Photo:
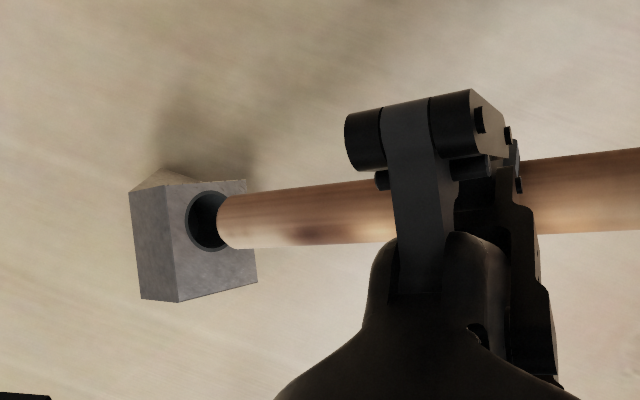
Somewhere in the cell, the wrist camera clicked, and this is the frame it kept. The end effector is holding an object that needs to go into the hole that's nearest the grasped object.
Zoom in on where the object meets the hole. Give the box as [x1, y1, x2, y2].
[190, 80, 440, 330]
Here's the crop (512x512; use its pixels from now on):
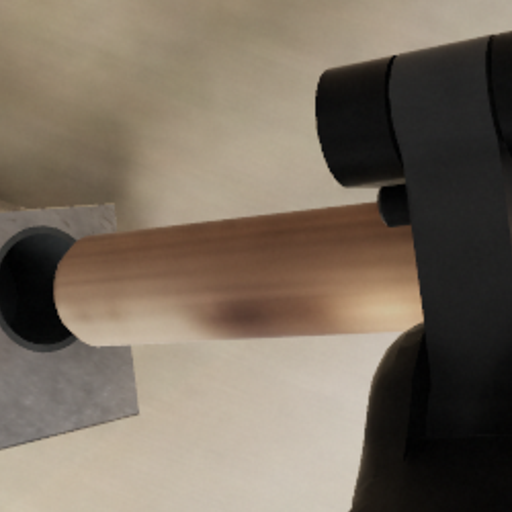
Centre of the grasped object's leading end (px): (84, 291)
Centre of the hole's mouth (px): (45, 288)
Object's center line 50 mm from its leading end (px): (259, 277)
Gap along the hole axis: 17 mm
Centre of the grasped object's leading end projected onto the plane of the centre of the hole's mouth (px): (44, 295)
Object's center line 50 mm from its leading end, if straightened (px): (223, 278)
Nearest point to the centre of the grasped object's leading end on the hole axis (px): (85, 285)
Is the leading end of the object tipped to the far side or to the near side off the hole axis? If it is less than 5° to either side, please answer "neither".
Near side
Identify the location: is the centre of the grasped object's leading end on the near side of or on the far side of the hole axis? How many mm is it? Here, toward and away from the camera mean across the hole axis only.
0 mm
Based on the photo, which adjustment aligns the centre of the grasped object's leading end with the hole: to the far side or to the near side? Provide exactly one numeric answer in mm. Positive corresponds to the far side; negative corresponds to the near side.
0
